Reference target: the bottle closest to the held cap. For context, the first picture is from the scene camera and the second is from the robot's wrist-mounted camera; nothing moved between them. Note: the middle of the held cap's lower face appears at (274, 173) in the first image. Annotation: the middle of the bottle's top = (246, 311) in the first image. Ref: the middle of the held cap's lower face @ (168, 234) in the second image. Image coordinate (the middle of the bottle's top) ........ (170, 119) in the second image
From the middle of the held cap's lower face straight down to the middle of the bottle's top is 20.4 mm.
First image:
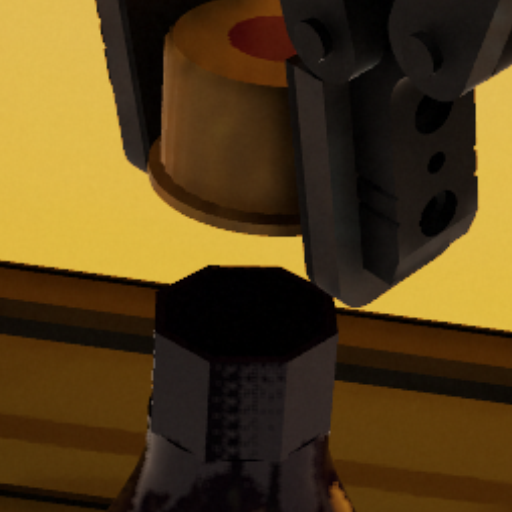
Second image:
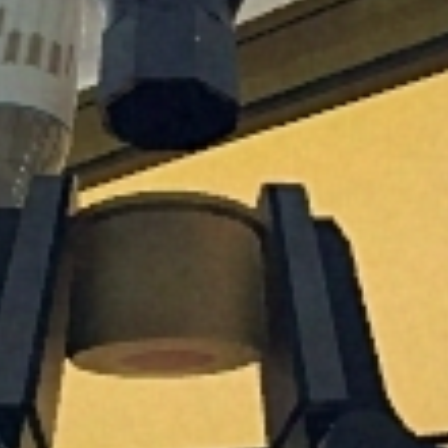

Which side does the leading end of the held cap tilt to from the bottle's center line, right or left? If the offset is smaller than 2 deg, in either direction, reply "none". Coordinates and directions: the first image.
none

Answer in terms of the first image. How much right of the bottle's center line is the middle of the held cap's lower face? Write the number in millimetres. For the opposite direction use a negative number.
2

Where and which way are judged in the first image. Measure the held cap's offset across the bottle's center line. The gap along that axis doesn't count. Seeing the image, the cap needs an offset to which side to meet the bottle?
The left

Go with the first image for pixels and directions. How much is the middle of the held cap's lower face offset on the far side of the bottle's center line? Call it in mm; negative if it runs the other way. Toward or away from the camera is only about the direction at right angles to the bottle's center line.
3

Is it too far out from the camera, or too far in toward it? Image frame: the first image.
Too far out from the camera, 3 mm.

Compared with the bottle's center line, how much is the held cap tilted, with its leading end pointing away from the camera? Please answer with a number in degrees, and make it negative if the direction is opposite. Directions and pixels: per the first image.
0

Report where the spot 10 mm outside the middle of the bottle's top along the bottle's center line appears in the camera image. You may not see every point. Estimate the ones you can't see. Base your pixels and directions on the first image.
(250, 248)

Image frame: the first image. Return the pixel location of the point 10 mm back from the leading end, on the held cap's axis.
(278, 106)

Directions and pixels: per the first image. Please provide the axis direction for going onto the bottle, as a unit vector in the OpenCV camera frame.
[-0.14, 0.89, 0.43]

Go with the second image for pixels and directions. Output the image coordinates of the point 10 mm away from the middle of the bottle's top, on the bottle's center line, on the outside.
(169, 168)

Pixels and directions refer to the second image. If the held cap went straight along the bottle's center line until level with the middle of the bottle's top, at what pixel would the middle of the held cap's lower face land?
(170, 129)

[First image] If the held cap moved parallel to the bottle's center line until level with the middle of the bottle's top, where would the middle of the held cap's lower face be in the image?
(265, 301)

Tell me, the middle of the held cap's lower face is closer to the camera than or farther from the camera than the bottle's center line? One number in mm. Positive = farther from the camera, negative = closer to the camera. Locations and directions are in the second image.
4
